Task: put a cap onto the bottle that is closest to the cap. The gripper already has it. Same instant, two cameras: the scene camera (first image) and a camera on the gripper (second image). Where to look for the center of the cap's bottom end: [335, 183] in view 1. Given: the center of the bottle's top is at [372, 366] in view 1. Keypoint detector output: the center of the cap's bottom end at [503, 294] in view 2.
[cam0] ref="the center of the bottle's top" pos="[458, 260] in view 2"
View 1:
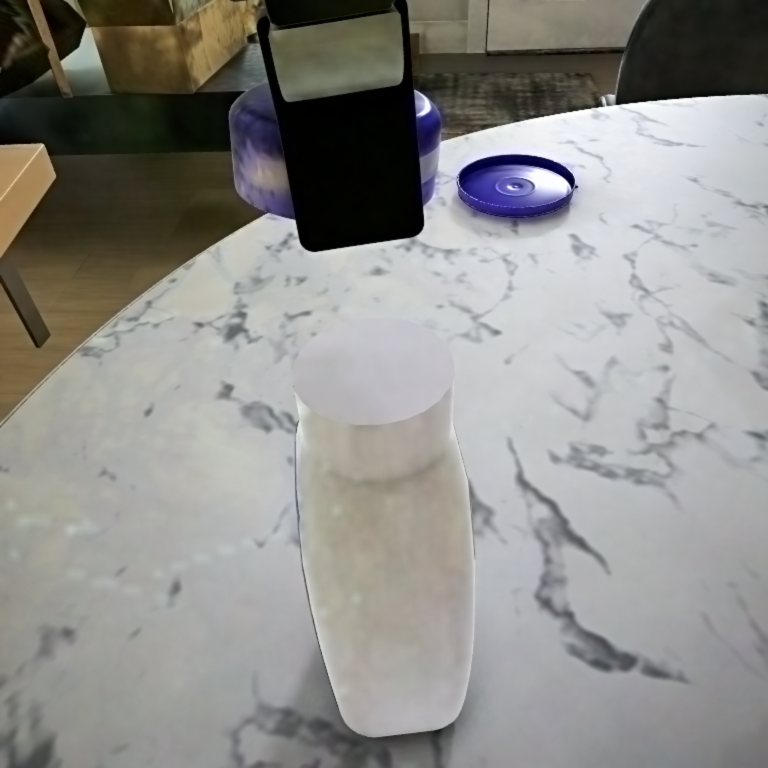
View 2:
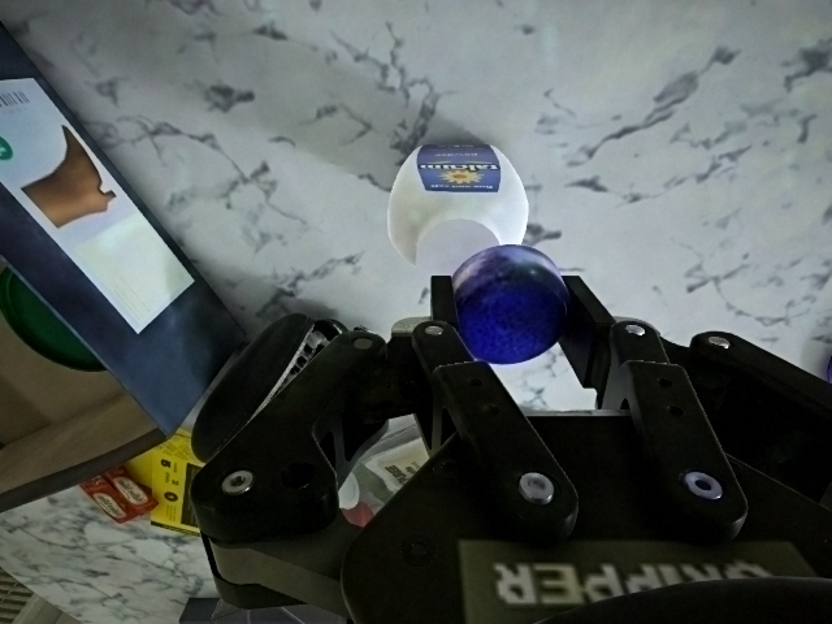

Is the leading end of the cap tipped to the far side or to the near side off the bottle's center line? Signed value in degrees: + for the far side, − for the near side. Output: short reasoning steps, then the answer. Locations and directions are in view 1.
Leading end at [335, 183]
10 mm back along its center line: [336, 133]
If it were straight, that would be at [330, 134]
The difference has a component of 1.5 px to the far side
At about 2.08 px/mm, that's 1.5 / 2.08 = 0.7 mm
Its tail end leans asin(0.7 / 10) = 4° that way, so its leading end points to the near side
Answer: -4
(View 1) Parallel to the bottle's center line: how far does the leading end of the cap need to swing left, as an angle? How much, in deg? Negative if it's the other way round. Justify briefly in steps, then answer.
Leading end at [335, 183]
10 mm back along its center line: [336, 133]
If it were straight, that would be at [330, 134]
The difference has a component of 5.8 px right
At about 5.24 px/mm, that's 5.8 / 5.24 = 1.1 mm
Its tail end leans asin(1.1 / 10) = 6° that way, so its leading end points left
Answer: -6
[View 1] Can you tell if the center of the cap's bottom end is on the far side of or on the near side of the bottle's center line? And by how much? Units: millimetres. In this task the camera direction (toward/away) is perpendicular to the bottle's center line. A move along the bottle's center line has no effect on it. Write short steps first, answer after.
View 1: leading end at [335, 183], bottle at [372, 366]
View 2: leading end at [503, 294], bottle at [458, 260]
Let g be the gap along the axis, d the offset away from view 1's camera, and s the offset to the right in view 1
s ≈ -3.9 mm
In view 1 it looks 37.1 mm out along the axis: 0.75 g + 0.66 d + 0.01 s = 37.1
In view 2 it looks 15.0 mm across the axis (right is positive): 0.99 d - 0.1 s = 15.0
Solving: g = 36.5 mm, d = 14.8 mm
Answer: 14.8 mm to the far side
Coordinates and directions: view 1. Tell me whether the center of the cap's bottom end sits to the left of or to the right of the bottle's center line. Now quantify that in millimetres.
3.9 mm left
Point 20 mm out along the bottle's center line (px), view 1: [365, 291]
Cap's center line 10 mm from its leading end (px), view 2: [508, 311]
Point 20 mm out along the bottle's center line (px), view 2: [459, 281]
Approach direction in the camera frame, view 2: [0.06, -0.50, 0.87]
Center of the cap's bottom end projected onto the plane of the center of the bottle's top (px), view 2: [494, 253]
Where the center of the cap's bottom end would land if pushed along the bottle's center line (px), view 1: [351, 327]
